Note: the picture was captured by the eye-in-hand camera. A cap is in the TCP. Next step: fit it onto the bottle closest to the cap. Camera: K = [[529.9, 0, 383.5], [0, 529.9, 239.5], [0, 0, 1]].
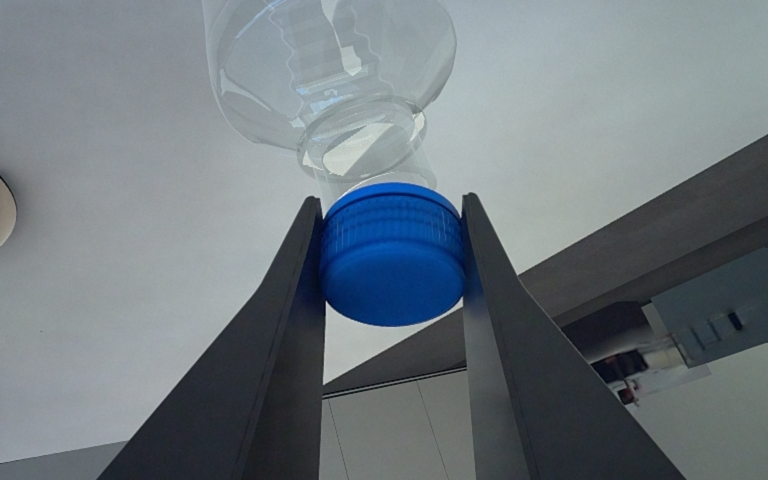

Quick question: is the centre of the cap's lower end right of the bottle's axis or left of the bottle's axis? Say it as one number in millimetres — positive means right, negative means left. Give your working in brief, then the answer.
Leading end at (391, 232), bottle at (382, 201)
Gap along the axis ≈ 7.3 mm
Pushed straight on, it lands at (382, 205)
Its miss has a component of 1.6 px left
Scale that way ≈ 4.31 px/mm
Offset = 1.6 / 4.31 = 0.4 mm
=> -0.4
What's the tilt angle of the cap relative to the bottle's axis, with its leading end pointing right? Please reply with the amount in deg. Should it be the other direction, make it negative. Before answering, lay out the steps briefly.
Leading end at (391, 232)
10 mm back along its center line: (393, 267)
If it were straight, that would be at (405, 271)
The difference has a component of 10.1 px left
At about 4.57 px/mm, that's 10.1 / 4.57 = 2.2 mm
Its rear end leans asin(2.2 / 10) = 13° that way, so its leading end points right
=> 13
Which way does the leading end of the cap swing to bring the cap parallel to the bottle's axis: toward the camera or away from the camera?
Toward
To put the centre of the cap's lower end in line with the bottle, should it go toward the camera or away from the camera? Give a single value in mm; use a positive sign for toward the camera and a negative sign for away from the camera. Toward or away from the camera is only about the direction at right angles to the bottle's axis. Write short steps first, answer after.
Leading end at (391, 232), bottle at (382, 201)
Gap along the axis ≈ 7.3 mm
Pushed straight on, it lands at (382, 205)
Its miss has a component of 3.6 px away from the camera
Scale that way ≈ 1.96 px/mm
Offset = 3.6 / 1.96 = 1.8 mm
=> 1.8
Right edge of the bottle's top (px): (437, 182)
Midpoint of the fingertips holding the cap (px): (396, 215)
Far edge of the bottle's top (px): (390, 224)
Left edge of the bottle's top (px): (328, 220)
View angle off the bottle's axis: 63°
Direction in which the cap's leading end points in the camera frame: [-0.02, -0.77, 0.64]
